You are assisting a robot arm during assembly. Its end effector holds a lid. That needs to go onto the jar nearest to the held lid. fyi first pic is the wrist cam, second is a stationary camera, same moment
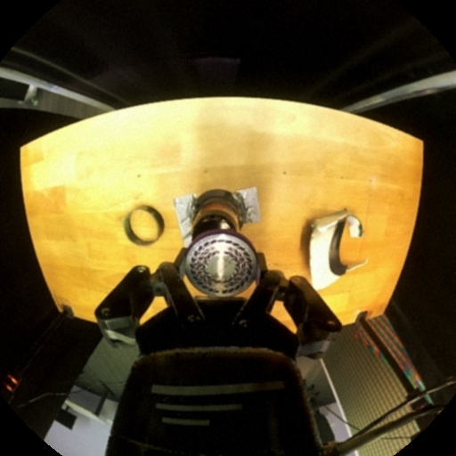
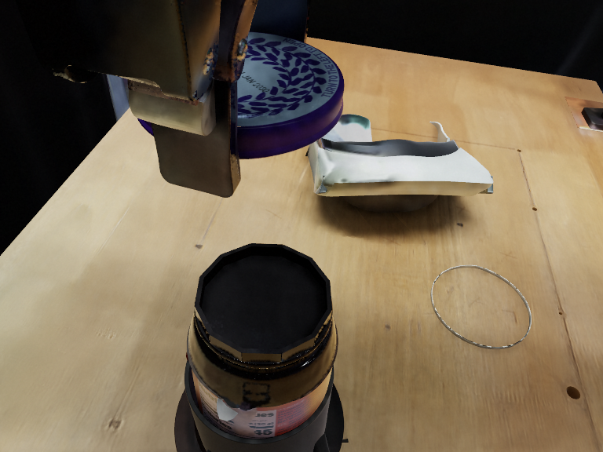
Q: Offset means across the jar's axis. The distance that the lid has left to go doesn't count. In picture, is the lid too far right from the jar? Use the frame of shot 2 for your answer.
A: No
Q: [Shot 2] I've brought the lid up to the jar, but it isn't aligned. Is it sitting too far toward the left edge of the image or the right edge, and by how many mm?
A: The left edge, 8.8 mm
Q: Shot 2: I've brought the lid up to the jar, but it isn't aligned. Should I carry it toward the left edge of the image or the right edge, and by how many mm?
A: The right edge, 8.8 mm
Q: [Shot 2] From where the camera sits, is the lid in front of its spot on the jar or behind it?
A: behind
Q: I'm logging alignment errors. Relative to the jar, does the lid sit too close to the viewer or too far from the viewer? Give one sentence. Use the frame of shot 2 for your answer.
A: It sits too far from the viewer.
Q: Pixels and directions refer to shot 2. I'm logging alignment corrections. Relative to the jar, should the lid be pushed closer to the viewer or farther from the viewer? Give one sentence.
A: It should be pushed closer to the viewer.
